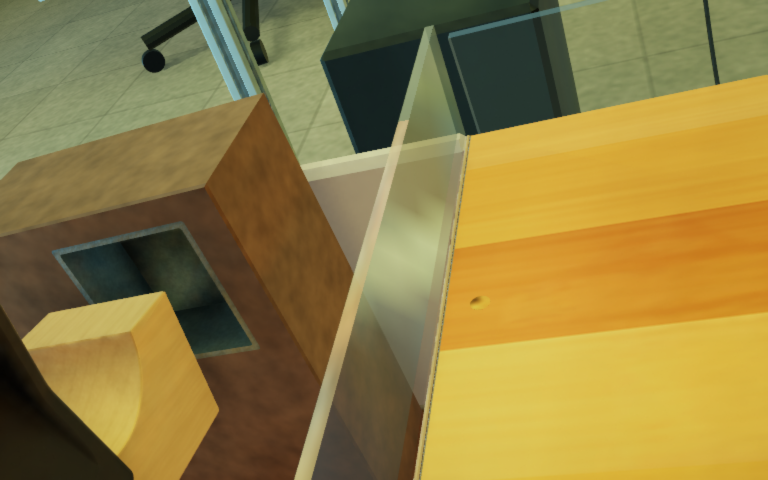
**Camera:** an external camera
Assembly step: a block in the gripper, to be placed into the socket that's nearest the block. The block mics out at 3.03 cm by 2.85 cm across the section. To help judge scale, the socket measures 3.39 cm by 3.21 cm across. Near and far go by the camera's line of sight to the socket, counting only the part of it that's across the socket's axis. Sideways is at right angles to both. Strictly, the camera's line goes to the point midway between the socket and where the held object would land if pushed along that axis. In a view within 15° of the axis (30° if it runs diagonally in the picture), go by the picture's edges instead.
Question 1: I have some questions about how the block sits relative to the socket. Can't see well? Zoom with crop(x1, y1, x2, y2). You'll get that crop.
crop(20, 140, 350, 470)
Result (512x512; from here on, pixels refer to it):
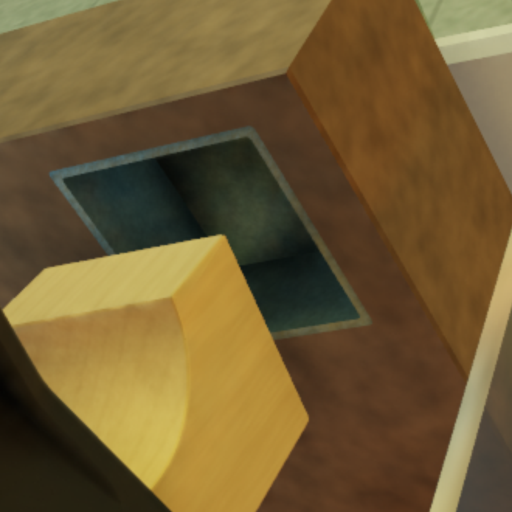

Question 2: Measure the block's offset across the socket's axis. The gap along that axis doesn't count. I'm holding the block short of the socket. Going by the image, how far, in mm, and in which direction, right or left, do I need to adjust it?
2.5 mm, left

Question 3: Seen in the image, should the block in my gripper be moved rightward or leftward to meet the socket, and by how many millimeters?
Leftward, 2.5 mm

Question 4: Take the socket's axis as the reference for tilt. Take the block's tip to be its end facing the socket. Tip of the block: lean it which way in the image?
Left

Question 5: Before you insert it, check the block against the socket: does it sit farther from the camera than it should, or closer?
Farther

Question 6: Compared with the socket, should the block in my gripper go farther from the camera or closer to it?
It should go closer to the camera.

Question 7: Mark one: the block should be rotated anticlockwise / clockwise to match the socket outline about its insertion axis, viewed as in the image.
anticlockwise

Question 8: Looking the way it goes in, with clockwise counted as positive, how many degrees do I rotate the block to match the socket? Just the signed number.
-2

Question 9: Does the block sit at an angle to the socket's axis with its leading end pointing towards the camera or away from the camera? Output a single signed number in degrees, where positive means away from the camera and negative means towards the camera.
9

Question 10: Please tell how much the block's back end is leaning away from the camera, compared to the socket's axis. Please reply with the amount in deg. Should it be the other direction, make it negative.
-9
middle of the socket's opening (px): (213, 249)
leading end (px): (179, 343)
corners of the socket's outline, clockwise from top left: (60, 178), (249, 136), (361, 318), (183, 346)
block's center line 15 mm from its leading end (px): (125, 411)
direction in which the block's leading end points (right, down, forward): [0.19, -0.45, 0.88]
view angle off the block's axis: 44°
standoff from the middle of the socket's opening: 14.6 mm
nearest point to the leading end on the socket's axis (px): (170, 321)
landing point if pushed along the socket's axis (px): (220, 271)
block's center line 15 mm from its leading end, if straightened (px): (130, 427)
